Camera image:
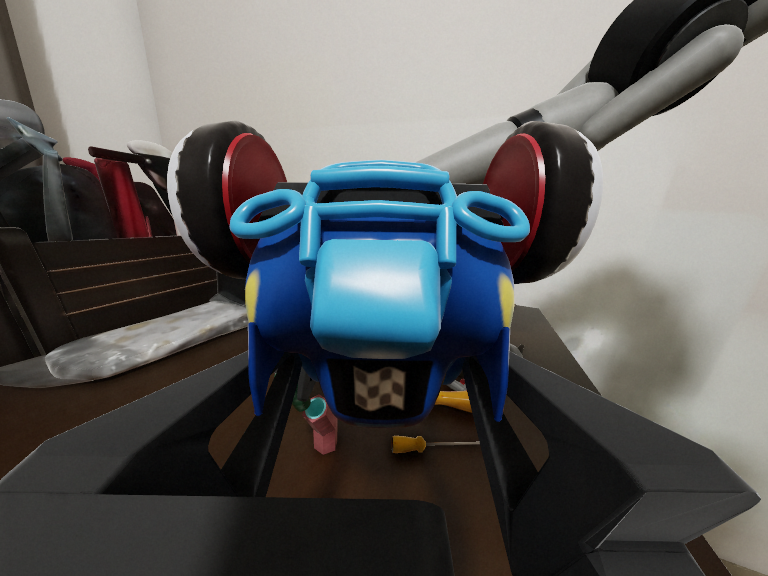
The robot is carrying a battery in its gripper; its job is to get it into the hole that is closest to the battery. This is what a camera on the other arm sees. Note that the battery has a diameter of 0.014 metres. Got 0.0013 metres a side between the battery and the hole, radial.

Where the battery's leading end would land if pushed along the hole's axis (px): (311,414)
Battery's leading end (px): (303,403)

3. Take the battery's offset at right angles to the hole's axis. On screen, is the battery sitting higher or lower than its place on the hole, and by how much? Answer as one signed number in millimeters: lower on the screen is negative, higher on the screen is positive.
-6.3 mm

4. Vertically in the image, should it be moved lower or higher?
Higher
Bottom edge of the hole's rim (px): (313,416)
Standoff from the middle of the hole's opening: 24.3 mm
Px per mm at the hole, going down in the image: 1.1
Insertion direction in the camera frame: [0.10, 0.74, 0.66]
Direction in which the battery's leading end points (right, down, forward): [0.08, 0.75, 0.66]
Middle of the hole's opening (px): (315,407)
